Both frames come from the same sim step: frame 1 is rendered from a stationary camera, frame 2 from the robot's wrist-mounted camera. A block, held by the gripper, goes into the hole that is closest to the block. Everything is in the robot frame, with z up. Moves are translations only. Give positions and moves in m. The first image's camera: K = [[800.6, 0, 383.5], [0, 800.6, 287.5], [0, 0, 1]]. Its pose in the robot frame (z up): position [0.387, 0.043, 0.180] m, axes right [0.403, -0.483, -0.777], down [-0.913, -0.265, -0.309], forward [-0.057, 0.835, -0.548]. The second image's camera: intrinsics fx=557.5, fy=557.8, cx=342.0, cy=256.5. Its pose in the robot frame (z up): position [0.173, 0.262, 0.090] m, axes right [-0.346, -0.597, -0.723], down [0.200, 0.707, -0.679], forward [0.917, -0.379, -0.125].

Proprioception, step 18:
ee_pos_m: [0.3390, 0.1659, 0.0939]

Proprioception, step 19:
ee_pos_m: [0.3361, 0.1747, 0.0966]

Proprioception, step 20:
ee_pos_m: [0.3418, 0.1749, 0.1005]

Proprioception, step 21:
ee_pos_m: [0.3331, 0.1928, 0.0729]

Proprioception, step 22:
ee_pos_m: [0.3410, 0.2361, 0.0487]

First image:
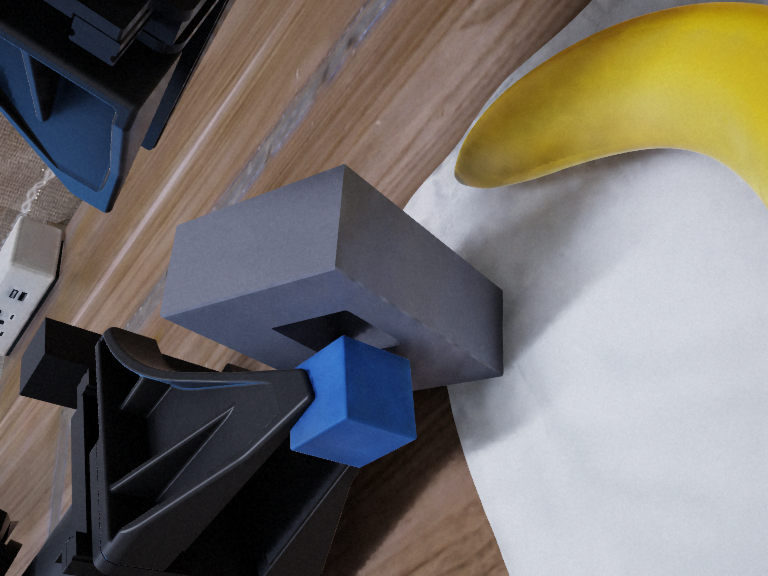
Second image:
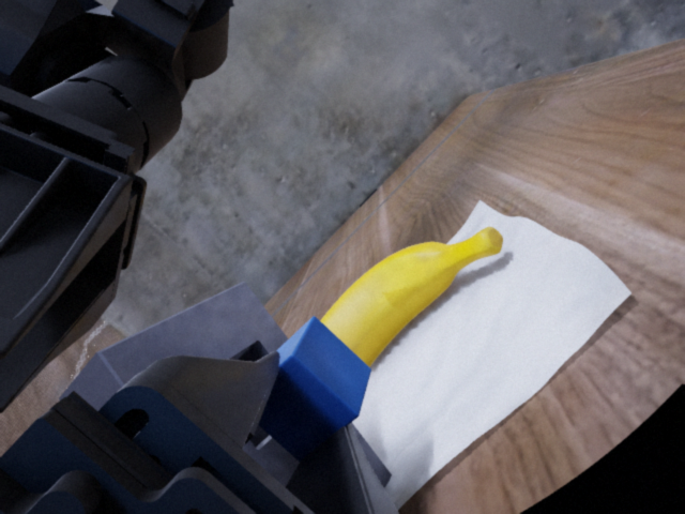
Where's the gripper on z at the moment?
0.0487 m
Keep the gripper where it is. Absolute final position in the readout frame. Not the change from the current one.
[0.3410, 0.2361, 0.0487]
